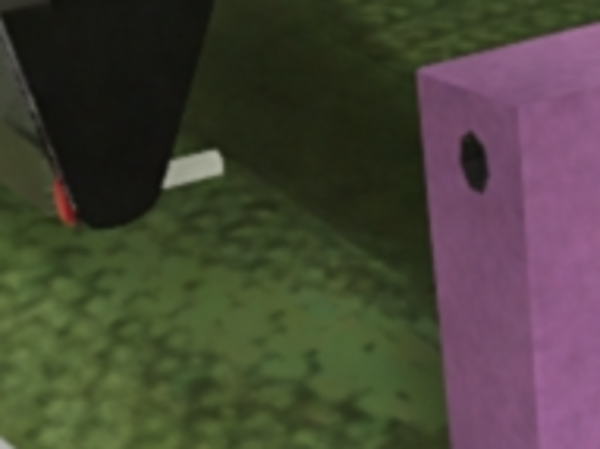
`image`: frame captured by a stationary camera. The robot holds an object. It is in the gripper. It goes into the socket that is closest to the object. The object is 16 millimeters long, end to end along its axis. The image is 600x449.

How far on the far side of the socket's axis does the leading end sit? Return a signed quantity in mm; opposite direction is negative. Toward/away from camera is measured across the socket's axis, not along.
12.3
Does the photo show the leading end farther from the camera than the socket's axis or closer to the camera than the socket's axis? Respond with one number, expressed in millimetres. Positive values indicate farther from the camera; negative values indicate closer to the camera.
12.3
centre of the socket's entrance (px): (474, 162)
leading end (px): (220, 162)
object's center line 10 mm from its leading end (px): (117, 187)
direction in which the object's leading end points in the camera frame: [0.93, -0.29, 0.22]
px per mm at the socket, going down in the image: 11.6
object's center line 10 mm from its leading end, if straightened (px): (117, 188)
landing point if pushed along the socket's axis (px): (405, 114)
